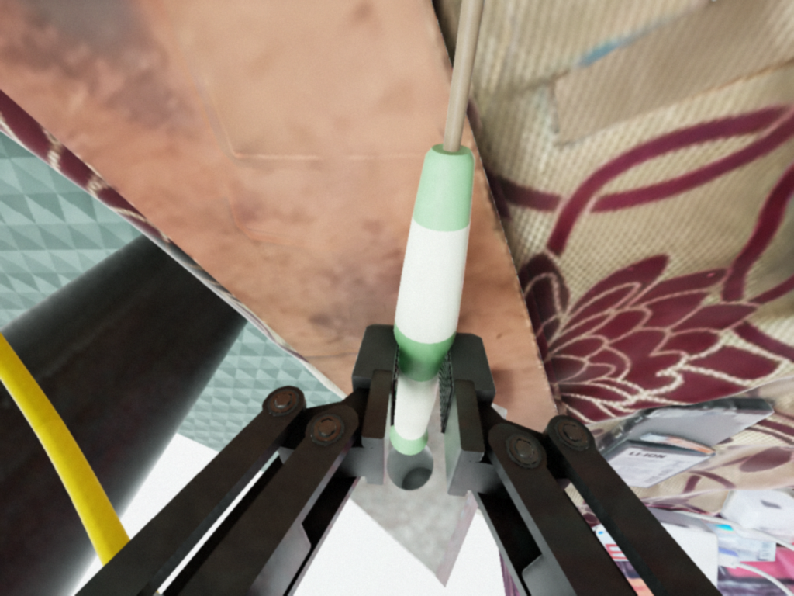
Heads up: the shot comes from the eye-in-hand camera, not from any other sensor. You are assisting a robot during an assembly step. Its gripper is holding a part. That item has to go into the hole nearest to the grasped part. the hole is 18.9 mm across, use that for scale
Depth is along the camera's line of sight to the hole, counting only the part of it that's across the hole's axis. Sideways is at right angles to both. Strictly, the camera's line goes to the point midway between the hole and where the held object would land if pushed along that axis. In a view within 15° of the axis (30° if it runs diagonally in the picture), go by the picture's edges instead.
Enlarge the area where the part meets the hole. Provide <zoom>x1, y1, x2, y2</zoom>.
<zoom>330, 340, 520, 530</zoom>
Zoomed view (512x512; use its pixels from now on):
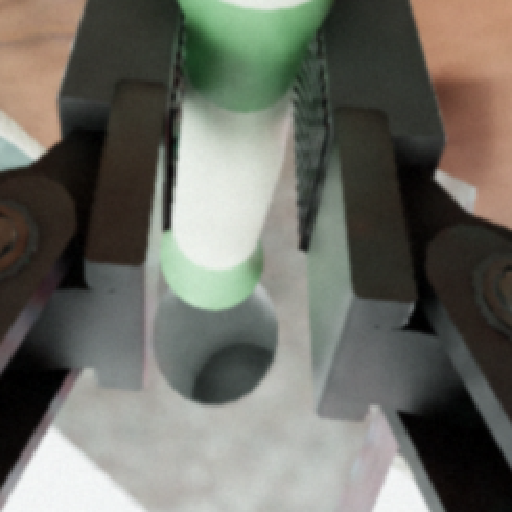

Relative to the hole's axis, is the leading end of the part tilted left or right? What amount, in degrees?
left, 11°

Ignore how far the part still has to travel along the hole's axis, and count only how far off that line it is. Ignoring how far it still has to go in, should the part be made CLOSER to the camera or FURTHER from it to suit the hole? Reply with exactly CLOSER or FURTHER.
CLOSER

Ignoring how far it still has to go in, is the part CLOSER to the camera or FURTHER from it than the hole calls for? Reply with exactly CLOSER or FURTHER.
FURTHER

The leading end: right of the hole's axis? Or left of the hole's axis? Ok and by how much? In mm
right, 3 mm

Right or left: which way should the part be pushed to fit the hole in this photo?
It should be pushed to the left.

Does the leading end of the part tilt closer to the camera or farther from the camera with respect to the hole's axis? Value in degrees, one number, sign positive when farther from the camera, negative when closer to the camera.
7

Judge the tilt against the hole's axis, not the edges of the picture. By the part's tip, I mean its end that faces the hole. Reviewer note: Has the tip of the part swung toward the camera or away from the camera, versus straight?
The tip has swung 7° away from the camera.

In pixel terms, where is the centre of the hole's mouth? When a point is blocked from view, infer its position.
x=214, y=330

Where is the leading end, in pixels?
x=210, y=259

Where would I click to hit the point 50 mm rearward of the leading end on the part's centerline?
x=240, y=63

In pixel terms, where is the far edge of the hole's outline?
x=191, y=270

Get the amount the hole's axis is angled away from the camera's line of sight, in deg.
21°

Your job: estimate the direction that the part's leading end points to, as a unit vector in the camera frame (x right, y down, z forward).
[-0.03, 0.73, 0.69]

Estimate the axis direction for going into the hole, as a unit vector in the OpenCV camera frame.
[0.19, 0.74, 0.64]

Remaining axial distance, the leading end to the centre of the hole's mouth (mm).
10 mm

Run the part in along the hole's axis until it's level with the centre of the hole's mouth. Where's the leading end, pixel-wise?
x=221, y=287
